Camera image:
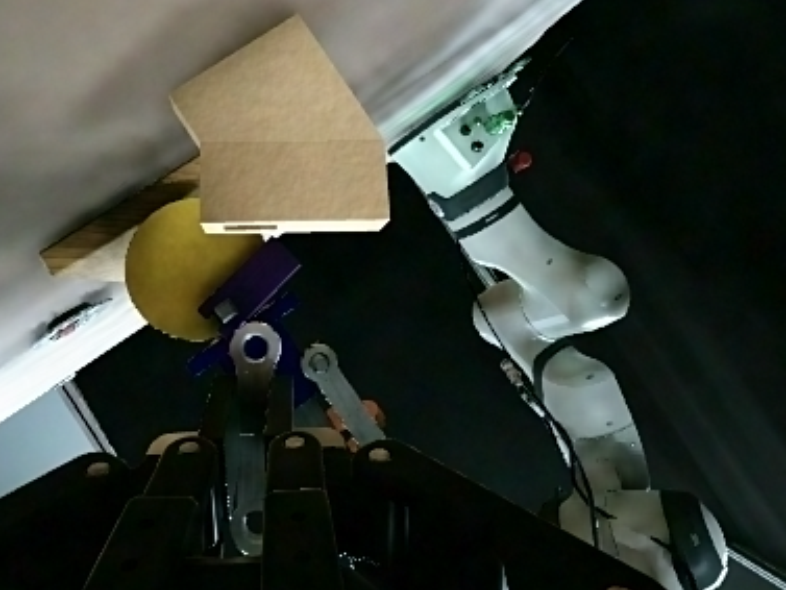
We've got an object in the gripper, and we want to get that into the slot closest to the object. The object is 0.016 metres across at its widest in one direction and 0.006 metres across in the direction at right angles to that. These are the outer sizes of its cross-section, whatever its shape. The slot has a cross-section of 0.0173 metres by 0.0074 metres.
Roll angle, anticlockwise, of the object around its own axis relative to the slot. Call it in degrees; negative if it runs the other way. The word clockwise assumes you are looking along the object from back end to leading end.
+4
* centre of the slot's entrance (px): [250, 227]
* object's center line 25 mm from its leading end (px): [256, 403]
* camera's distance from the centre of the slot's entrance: 17.3 cm
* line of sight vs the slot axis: 76°
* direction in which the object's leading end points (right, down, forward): [-0.03, -0.98, 0.20]
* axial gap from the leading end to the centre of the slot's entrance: 30.3 mm
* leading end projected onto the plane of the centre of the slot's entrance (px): [254, 230]
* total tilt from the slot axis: 2°
